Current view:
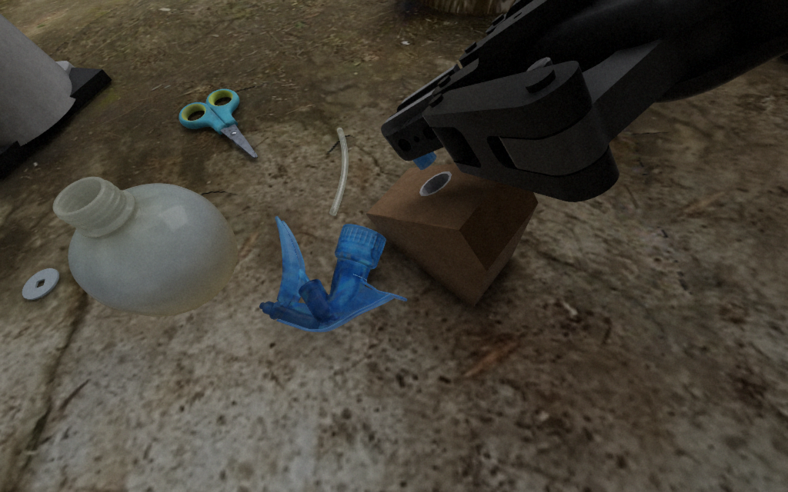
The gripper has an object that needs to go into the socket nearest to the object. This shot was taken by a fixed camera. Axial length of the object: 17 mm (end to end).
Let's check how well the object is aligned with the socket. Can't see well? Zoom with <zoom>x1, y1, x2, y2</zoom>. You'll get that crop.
<zoom>380, 130, 480, 230</zoom>
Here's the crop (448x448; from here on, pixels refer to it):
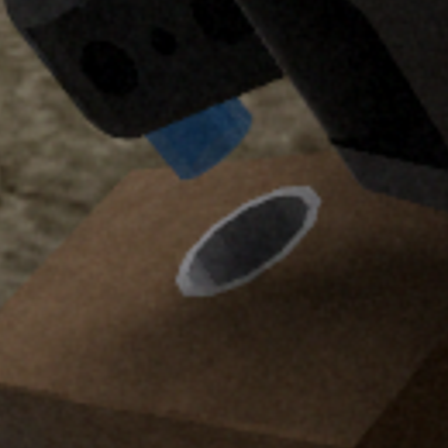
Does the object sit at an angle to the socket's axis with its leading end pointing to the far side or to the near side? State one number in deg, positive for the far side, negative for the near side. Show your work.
Leading end at (217, 148)
10 mm back along its center line: (164, 84)
If it were straight, that would be at (173, 80)
The difference has a component of 2.1 px to the far side
At about 2.57 px/mm, that's 2.1 / 2.57 = 0.8 mm
Its tail end leans asin(0.8 / 10) = 5° that way, so its leading end points to the near side
=> -5
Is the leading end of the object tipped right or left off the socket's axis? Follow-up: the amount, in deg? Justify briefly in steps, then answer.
Leading end at (217, 148)
10 mm back along its center line: (164, 84)
If it were straight, that would be at (173, 80)
The difference has a component of 9.3 px left
At about 8.79 px/mm, that's 9.3 / 8.79 = 1.1 mm
Its tail end leans asin(1.1 / 10) = 6° that way, so its leading end points right
=> 6° right
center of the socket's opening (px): (246, 240)
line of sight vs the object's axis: 75°
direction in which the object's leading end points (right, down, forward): [0.66, 0.65, 0.38]
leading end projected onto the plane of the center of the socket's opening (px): (266, 225)
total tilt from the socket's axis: 8°
